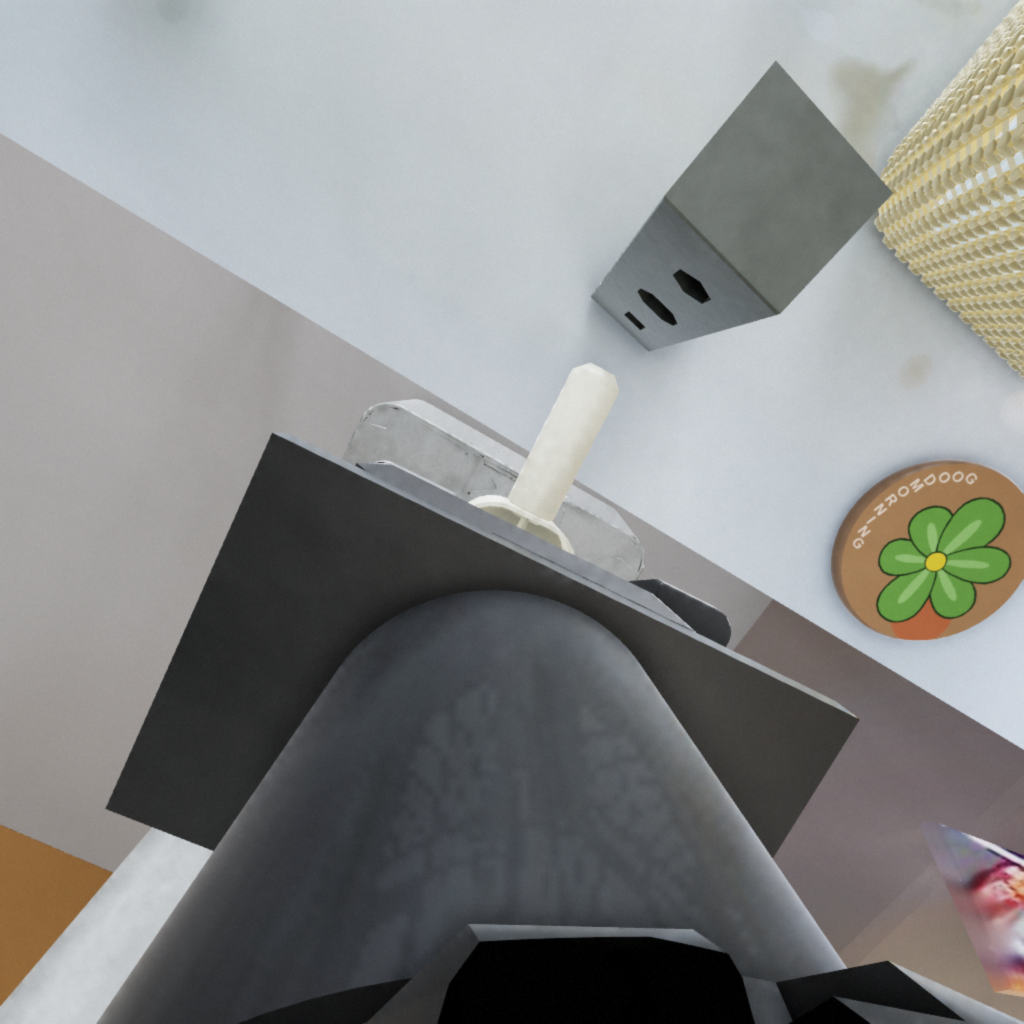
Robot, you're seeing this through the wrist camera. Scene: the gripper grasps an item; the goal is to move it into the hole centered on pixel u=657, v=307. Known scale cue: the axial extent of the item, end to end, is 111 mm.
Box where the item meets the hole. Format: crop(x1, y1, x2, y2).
crop(400, 150, 790, 540)
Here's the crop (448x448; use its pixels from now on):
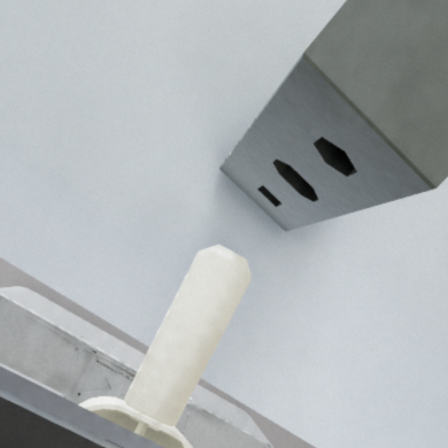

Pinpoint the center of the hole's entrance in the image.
(295, 180)

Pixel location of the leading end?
(230, 252)

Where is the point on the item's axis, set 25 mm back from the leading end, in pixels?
(191, 330)

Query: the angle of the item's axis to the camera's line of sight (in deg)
76.9

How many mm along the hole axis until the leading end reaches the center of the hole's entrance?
30.7 mm

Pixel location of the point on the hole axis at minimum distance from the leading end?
(227, 259)

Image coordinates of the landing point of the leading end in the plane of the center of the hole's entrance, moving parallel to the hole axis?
(306, 165)

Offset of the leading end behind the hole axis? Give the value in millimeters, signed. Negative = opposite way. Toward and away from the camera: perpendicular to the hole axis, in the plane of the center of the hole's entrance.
-16.7

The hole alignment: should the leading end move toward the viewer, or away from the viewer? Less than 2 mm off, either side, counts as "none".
Away

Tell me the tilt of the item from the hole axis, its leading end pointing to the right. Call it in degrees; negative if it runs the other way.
-14.4

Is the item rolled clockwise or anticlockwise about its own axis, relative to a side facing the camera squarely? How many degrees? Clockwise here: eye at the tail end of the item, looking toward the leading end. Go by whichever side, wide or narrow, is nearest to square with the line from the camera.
8.0 deg clockwise

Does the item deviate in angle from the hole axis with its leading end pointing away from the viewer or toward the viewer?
Away

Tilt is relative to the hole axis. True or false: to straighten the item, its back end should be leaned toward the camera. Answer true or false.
false

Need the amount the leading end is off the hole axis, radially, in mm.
16.8
